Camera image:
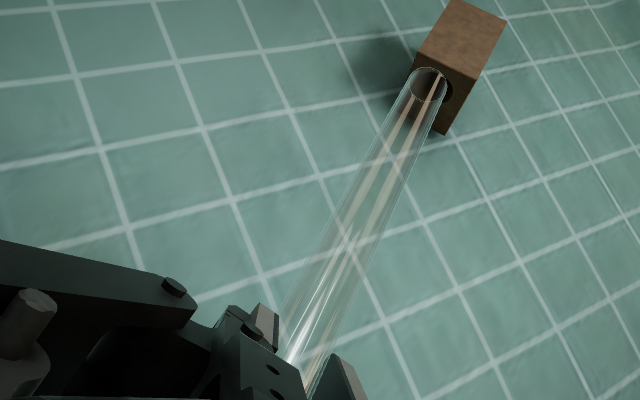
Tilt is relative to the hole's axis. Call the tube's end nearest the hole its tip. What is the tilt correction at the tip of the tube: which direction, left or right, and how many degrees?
Right, 2°
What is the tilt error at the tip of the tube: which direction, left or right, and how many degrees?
Left, 2°
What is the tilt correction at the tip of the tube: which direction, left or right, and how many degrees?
Right, 2°
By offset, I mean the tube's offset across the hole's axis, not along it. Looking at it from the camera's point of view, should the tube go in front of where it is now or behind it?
behind
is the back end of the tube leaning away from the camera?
no
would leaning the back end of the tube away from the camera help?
yes
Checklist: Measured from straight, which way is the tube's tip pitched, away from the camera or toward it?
The tip is pitched 13° away from the camera.
